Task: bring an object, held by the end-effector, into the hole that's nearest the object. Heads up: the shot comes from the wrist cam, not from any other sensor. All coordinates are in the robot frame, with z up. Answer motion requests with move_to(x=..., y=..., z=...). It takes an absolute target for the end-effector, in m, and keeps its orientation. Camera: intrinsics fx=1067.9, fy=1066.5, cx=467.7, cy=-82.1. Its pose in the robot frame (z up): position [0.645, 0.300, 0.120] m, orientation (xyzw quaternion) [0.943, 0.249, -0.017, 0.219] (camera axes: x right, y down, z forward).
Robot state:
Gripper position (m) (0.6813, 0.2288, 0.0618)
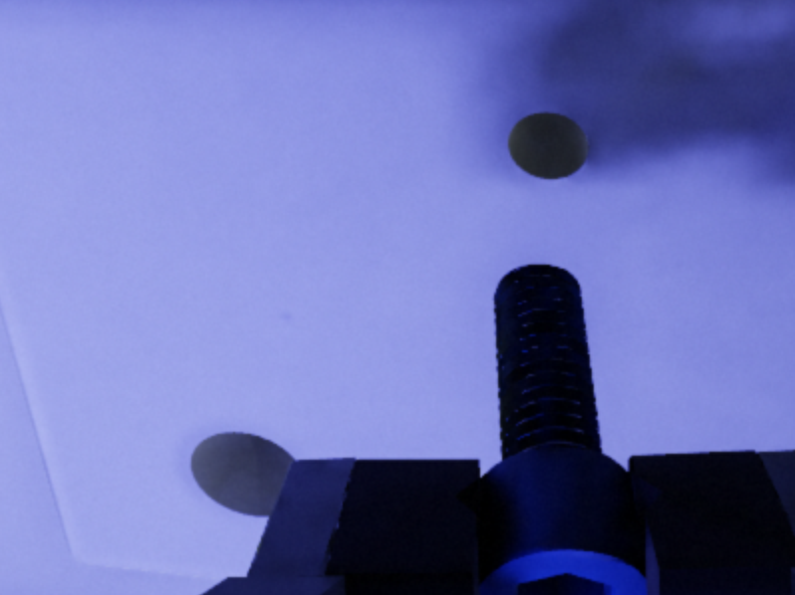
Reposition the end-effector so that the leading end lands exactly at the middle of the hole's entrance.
move_to(x=0.6808, y=0.2285, z=0.0392)
